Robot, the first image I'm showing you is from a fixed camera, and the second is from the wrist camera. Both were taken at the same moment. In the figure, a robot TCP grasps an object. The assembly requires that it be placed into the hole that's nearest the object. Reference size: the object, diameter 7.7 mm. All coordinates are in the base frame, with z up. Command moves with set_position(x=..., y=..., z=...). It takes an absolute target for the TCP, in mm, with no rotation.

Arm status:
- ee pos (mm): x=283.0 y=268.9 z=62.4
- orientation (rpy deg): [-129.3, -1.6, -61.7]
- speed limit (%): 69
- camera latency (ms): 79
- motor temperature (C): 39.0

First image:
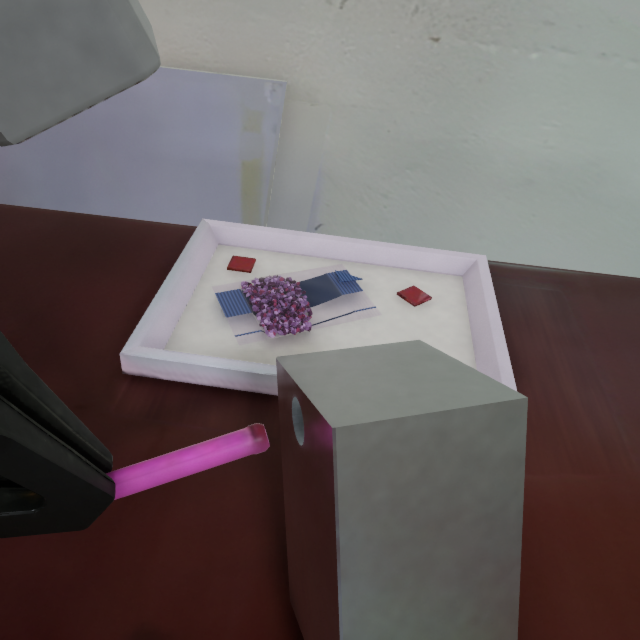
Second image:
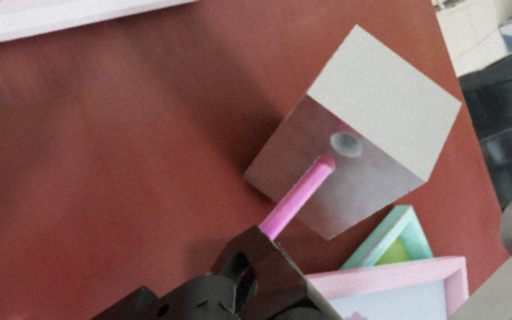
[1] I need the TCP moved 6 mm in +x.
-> set_position(x=289.0, y=268.9, z=62.4)
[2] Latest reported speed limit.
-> 69%
